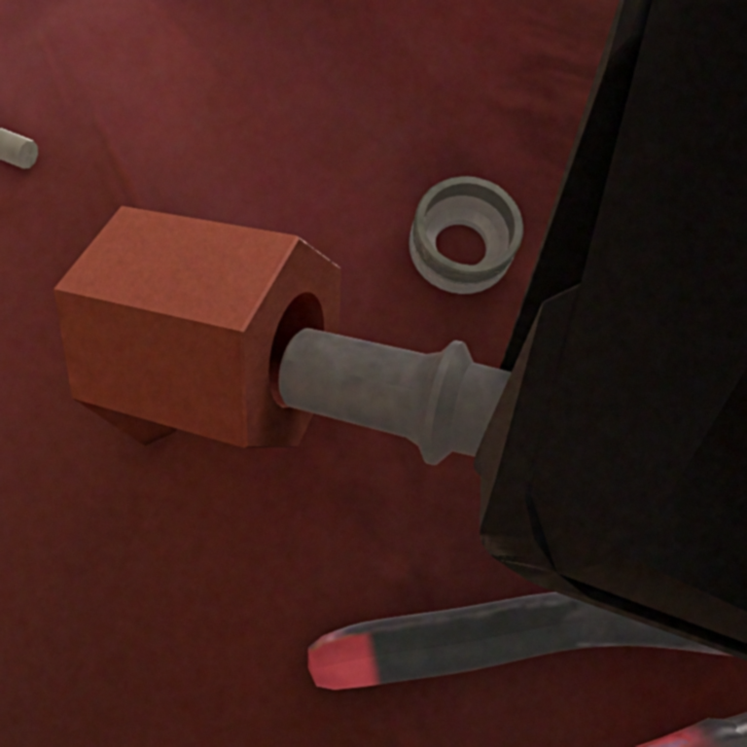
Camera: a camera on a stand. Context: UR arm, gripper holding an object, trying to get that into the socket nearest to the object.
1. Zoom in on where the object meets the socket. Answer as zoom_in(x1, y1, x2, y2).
zoom_in(160, 180, 590, 610)
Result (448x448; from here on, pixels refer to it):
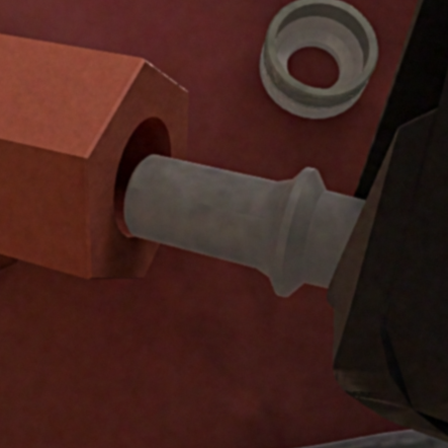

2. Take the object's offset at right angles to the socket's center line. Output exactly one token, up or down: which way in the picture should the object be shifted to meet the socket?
up

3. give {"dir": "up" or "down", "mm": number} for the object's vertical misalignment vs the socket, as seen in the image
{"dir": "down", "mm": 3}

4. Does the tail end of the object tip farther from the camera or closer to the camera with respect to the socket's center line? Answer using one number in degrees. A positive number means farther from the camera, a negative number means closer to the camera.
1

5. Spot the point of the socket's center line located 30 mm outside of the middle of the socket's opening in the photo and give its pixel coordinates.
(286, 210)

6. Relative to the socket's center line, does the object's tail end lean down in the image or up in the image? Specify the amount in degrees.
0 degrees

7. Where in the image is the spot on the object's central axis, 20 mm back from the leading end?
(237, 217)

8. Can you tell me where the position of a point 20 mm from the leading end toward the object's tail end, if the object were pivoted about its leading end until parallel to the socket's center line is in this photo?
(237, 217)

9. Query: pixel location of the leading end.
(141, 194)

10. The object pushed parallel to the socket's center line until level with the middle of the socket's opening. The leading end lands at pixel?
(132, 192)

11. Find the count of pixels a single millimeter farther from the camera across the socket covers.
2.1

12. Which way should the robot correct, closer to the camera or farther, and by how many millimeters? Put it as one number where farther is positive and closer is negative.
+4 mm

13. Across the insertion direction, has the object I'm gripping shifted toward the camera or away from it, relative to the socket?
It has shifted toward the camera.

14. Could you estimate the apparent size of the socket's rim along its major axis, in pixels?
123

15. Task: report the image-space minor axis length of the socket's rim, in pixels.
52

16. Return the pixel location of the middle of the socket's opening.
(144, 177)

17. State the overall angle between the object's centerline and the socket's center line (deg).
1
